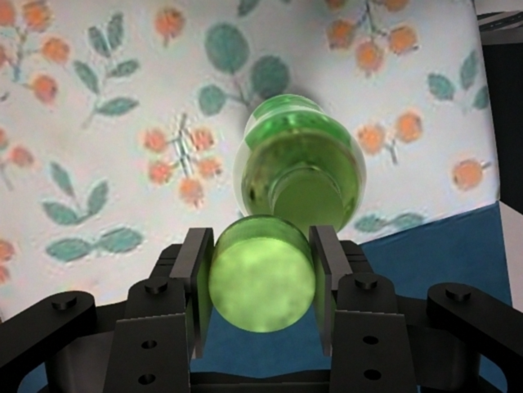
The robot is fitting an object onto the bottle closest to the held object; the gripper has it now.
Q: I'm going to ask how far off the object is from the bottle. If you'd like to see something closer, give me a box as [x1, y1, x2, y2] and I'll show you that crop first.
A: [100, 70, 370, 340]
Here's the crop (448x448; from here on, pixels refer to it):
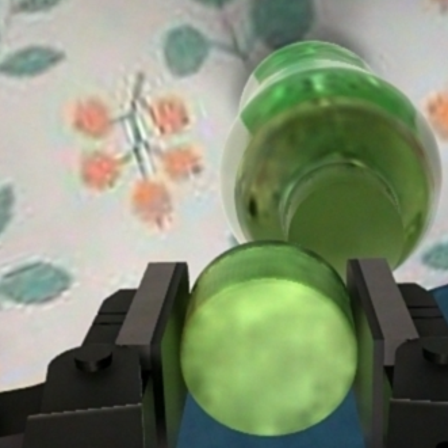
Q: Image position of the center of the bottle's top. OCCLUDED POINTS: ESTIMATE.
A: [345, 238]
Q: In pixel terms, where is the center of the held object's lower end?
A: [269, 316]
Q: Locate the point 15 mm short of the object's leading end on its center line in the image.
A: [268, 355]
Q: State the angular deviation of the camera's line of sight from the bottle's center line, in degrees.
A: 18 deg
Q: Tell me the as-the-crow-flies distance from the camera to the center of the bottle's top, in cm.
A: 18.5 cm
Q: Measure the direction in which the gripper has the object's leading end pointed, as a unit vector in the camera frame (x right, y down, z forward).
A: [0.01, -0.31, 0.95]
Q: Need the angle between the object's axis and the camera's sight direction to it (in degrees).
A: 25 deg
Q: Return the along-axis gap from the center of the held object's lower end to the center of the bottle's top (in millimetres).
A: 30.7 mm
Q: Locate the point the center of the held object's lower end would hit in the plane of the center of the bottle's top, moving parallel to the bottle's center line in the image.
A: [271, 263]
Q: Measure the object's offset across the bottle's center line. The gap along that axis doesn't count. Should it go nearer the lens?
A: Yes
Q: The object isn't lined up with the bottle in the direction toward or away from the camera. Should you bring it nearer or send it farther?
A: Nearer
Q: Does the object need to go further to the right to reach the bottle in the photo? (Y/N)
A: Y
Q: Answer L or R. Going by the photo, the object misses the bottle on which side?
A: L
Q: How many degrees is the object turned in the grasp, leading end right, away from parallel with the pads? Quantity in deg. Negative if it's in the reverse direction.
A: 0
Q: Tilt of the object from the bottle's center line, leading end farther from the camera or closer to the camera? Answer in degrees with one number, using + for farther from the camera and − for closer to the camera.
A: -3
